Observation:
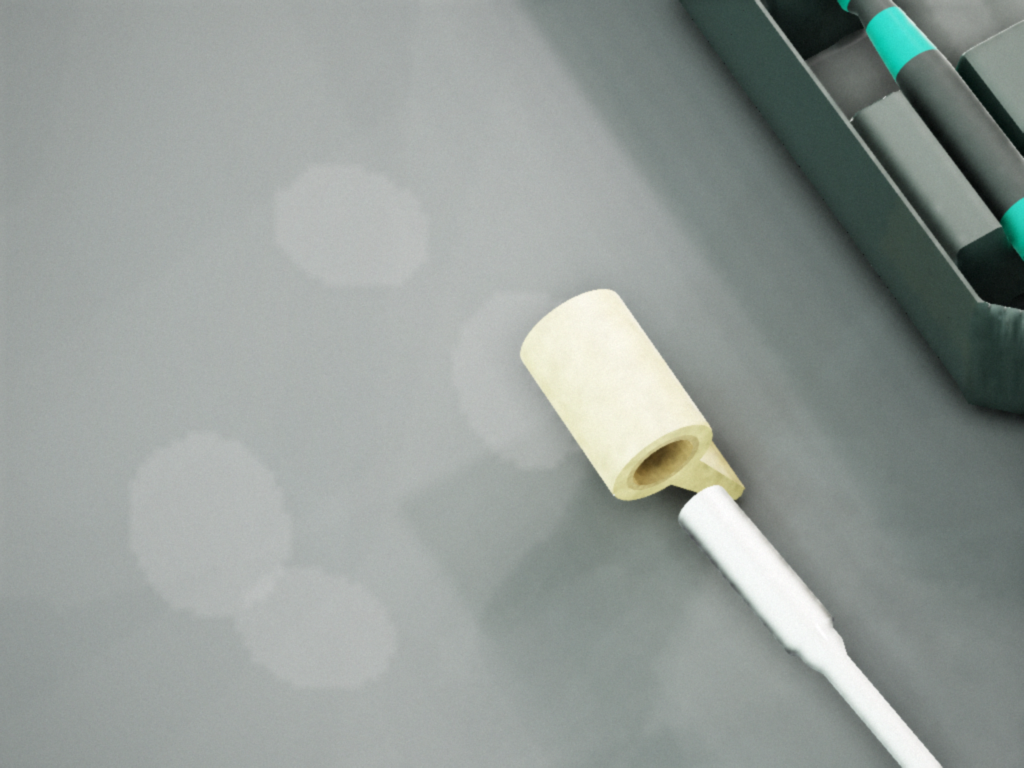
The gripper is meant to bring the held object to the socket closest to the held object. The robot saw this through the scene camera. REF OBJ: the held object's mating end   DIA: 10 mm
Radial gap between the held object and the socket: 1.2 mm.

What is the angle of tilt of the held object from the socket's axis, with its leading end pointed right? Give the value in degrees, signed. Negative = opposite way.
-5
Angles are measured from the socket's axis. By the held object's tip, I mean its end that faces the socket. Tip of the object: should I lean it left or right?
Right.
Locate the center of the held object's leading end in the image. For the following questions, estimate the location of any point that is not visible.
(700,505)
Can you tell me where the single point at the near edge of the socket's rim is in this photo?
(655,451)
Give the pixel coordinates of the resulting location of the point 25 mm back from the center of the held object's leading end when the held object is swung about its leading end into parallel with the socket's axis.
(776,615)
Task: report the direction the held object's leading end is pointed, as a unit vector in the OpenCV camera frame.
[-0.57, -0.68, 0.46]
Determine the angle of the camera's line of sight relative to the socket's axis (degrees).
67°
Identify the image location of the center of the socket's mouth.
(663,462)
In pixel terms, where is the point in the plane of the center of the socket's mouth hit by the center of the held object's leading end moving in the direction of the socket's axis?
(671,463)
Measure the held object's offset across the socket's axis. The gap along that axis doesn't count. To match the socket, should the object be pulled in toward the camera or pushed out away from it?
Pulled in
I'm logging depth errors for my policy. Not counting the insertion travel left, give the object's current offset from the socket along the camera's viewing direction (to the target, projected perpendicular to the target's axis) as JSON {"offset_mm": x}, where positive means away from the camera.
{"offset_mm": 2}
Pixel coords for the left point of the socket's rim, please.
(633,482)
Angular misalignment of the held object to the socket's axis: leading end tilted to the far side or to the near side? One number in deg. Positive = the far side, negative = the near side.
2
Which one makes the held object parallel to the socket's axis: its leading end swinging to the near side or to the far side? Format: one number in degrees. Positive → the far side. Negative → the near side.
-2
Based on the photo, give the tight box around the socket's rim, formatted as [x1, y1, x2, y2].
[633, 440, 692, 485]
